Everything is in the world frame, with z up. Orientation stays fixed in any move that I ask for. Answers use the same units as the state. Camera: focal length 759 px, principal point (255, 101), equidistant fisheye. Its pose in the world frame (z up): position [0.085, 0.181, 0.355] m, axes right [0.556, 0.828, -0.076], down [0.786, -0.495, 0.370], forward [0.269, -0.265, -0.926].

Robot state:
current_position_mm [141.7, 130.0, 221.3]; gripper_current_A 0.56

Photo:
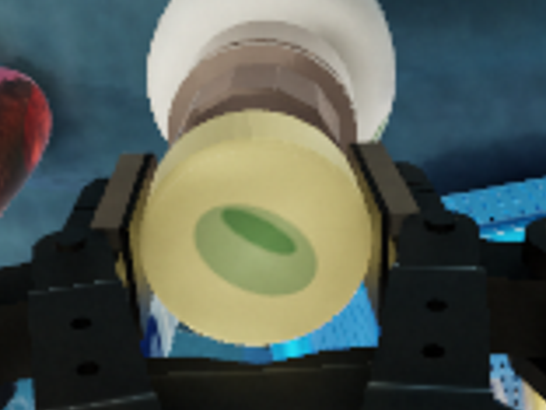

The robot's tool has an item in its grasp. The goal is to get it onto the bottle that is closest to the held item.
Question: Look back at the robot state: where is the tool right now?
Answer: [141.7, 130.0, 221.3]
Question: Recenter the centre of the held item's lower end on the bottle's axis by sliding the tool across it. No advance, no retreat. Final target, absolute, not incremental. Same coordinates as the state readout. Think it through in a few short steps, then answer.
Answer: Now at [141.7, 130.0, 221.3]
Move by [-3.6, 2.2, 0.0]
x: 141.7 - 3.6 = 138.1
y: 130.0 + 2.2 = 132.2
z: 221.3 + 0.0 = 221.3
Final answer: [138.1, 132.2, 221.3]
